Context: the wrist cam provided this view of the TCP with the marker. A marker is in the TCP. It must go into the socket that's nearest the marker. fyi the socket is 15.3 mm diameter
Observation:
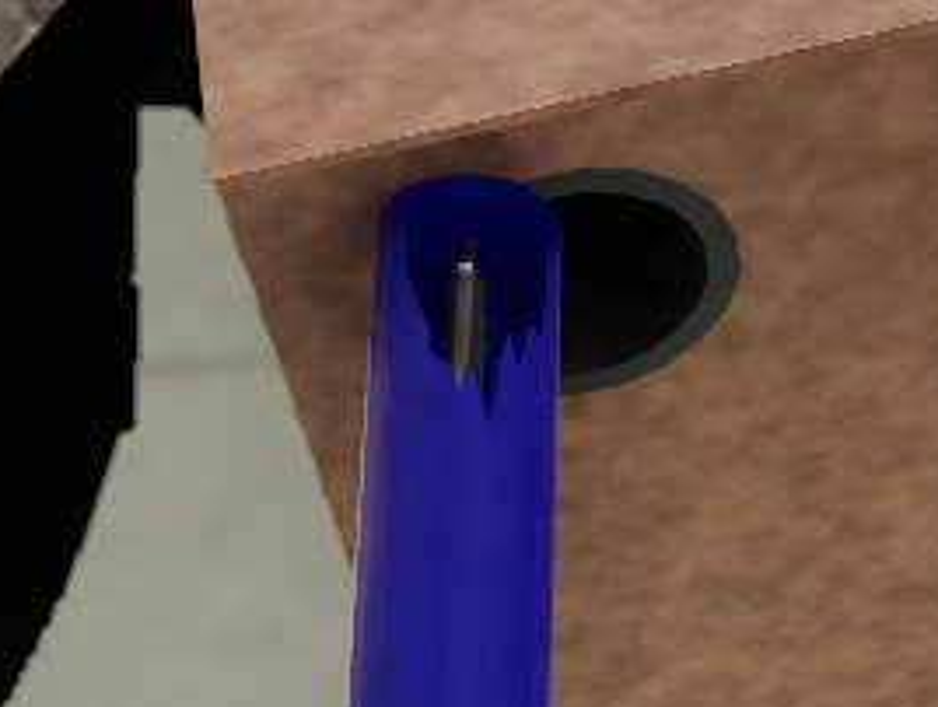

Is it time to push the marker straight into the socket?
No. Tilt the marker's tail end 9 degrees right, pivoting on its leading end. Move the marker 5.3 mm right and 7.3 mm to the far side. Then push it straight in.
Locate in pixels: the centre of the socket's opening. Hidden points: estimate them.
(574, 288)
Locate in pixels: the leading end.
(468, 232)
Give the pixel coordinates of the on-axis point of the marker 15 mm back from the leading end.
(459, 454)
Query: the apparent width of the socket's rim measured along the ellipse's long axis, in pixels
271
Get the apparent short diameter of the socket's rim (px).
178
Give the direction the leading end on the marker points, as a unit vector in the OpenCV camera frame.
[0.05, -0.88, 0.47]
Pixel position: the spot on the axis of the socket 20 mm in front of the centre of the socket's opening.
(628, 571)
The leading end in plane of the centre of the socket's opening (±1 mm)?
Yes
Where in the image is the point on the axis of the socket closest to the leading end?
(576, 300)
